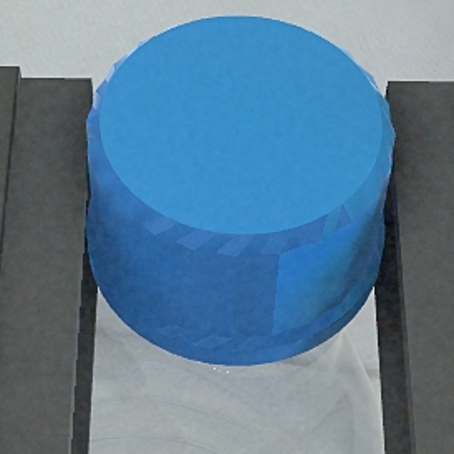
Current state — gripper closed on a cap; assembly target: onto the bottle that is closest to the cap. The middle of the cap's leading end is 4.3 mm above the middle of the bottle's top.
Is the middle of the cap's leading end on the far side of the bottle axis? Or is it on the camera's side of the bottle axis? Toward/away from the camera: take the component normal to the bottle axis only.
far side
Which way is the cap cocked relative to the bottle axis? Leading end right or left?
right
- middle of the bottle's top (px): (244, 271)
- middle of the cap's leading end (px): (235, 237)
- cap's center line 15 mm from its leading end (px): (239, 155)
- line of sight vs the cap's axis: 34.4°
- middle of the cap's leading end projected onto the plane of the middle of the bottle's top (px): (230, 258)
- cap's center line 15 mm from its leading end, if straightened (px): (257, 157)
